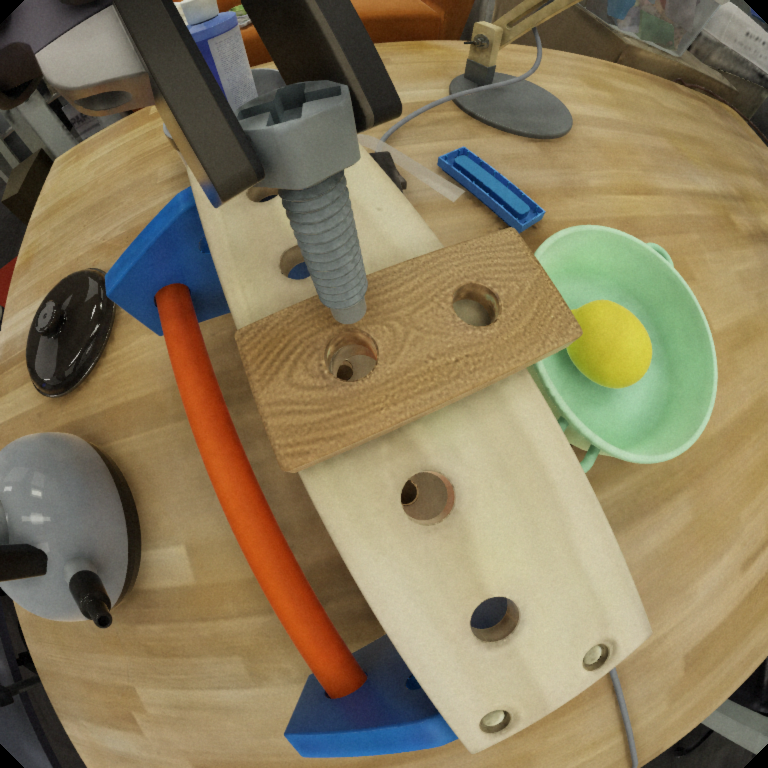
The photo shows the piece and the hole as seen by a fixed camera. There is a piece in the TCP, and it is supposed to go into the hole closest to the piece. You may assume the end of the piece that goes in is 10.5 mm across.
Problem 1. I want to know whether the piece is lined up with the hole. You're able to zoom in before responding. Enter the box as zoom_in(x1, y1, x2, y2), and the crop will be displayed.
zoom_in(250, 190, 480, 420)
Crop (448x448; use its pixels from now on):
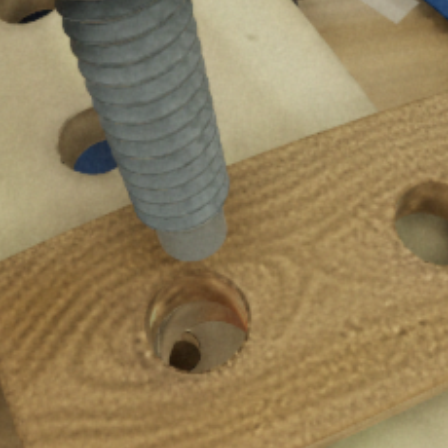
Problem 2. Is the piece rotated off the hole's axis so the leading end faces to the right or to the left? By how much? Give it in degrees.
4° right
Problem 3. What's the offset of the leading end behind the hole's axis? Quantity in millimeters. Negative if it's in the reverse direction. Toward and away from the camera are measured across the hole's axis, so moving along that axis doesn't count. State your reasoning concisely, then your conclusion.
Leading end at [194, 235], hole at [195, 320]
Gap along the axis ≈ 6.3 mm
Pushed straight in, it lands at [198, 257]
Its miss has a component of 61.1 px away from the viewer
Scale that way ≈ 7.11 px/mm
Offset = 61.1 / 7.11 = 8.6 mm
=> 8.6
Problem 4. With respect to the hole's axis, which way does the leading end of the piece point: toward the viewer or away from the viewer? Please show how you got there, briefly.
If it were straight, the piece would be seen about 28° from end-on
It's seen about 37° from end-on
Its back end leans 37 - 28 = 9° away from the viewer, so its leading end points toward the viewer
=> toward
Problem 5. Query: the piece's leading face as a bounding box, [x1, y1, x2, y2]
[160, 208, 227, 263]
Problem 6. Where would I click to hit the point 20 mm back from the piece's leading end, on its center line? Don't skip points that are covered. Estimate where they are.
[159, 122]
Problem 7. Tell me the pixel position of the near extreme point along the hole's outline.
[205, 369]
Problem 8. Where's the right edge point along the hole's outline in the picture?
[246, 309]
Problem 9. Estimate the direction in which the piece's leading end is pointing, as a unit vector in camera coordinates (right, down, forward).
[0.09, 0.40, 0.91]
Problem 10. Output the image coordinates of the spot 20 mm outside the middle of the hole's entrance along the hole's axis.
[178, 251]
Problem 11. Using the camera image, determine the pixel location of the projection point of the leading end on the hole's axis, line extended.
[190, 301]
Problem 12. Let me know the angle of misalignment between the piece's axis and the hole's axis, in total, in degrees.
10
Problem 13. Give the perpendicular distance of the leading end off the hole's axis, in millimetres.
8.8
